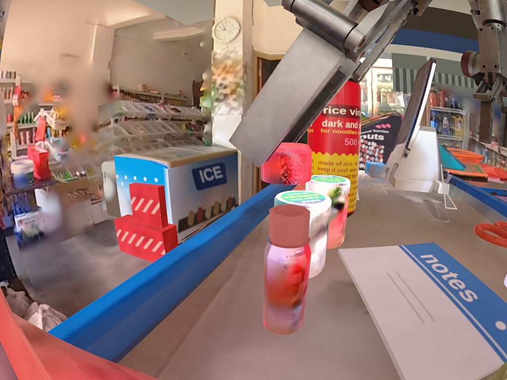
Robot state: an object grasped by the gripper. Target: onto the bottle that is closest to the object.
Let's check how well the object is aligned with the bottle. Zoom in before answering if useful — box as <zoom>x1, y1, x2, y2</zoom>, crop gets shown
<zoom>220, 140, 350, 270</zoom>
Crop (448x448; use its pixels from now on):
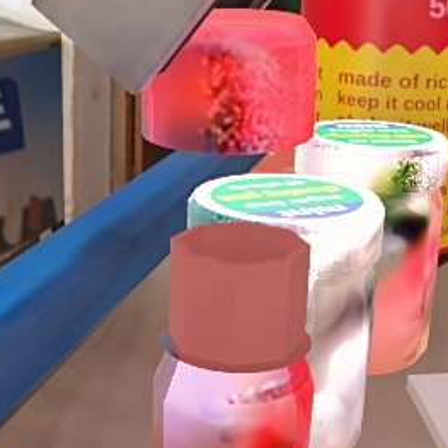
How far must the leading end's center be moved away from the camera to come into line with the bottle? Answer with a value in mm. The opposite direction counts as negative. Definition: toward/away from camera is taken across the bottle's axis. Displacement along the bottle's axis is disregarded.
-4.0
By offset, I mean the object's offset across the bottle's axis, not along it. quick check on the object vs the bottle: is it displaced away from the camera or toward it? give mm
away from the camera, 4.0 mm
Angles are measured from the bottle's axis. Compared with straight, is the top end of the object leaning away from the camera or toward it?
Toward
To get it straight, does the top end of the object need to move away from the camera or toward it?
Away
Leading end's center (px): [228, 132]
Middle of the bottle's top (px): [240, 241]
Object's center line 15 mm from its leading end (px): [228, 44]
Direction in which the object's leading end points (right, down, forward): [0.03, 0.95, 0.30]
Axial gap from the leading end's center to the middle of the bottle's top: 17.8 mm
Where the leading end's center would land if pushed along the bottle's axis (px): [225, 234]
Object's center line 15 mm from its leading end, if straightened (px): [229, 43]
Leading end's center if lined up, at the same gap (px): [244, 138]
